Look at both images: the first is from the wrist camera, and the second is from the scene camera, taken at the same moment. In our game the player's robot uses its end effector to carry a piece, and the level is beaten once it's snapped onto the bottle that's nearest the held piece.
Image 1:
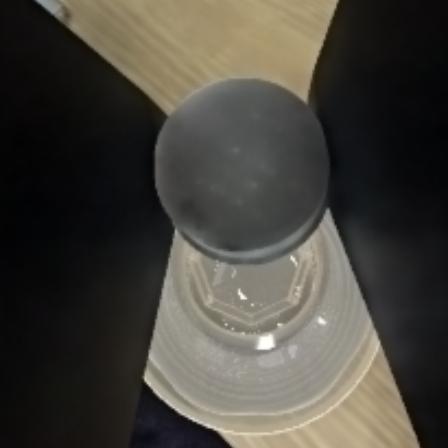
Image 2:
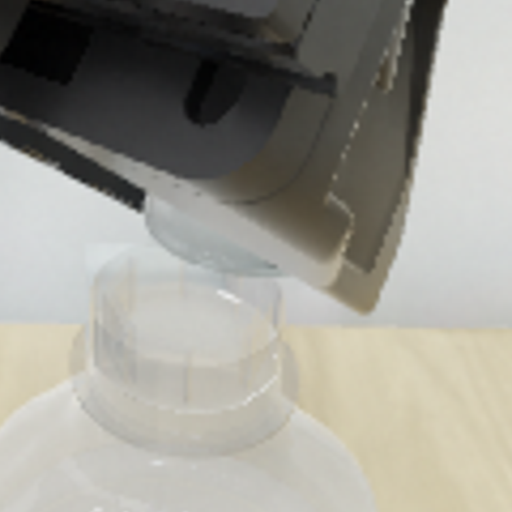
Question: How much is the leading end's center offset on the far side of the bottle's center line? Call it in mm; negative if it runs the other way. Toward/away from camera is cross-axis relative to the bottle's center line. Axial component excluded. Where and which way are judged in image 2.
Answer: +9.7
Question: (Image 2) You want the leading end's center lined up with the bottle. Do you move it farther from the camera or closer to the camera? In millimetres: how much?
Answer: Closer, 9.7 mm
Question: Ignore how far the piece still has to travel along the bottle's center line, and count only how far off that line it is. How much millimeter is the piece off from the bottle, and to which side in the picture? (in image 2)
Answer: 7.4 mm to the right
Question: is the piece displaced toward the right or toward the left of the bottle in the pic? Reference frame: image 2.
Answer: toward the right
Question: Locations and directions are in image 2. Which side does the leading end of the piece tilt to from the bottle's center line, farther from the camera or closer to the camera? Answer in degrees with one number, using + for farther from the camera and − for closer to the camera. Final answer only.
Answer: -3
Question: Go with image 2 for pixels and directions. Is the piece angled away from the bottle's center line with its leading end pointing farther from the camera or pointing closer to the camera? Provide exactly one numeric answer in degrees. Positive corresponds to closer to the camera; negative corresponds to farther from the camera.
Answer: +3
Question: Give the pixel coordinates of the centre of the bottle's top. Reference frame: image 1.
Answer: x=250, y=254
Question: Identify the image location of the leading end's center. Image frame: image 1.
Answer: x=246, y=175
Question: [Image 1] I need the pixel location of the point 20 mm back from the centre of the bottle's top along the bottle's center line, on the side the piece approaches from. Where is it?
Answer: x=249, y=242
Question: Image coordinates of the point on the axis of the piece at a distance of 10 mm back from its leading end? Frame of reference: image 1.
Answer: x=240, y=159
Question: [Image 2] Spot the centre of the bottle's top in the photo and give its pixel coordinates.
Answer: x=188, y=295
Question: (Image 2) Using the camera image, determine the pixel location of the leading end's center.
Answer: x=251, y=216
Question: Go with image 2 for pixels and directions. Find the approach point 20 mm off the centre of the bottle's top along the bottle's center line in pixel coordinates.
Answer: x=196, y=162
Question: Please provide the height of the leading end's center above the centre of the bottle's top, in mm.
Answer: 6.5 mm
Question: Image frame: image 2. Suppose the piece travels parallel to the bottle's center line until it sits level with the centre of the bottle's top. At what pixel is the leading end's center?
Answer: x=247, y=256
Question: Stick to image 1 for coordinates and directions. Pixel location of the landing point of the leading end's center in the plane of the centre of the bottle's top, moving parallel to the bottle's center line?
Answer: x=246, y=183
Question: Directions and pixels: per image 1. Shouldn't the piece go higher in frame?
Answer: No
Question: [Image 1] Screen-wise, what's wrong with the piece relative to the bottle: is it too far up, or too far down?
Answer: It's too far up on the screen.
